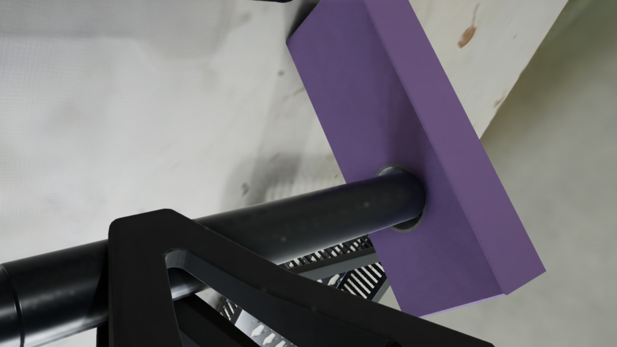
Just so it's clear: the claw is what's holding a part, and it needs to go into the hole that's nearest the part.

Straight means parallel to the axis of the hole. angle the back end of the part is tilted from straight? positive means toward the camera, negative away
+3°
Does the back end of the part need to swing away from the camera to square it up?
Yes
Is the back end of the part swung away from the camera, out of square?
No
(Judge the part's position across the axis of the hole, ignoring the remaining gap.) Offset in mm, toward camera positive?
5 mm
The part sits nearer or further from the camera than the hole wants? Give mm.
Nearer, 5 mm.
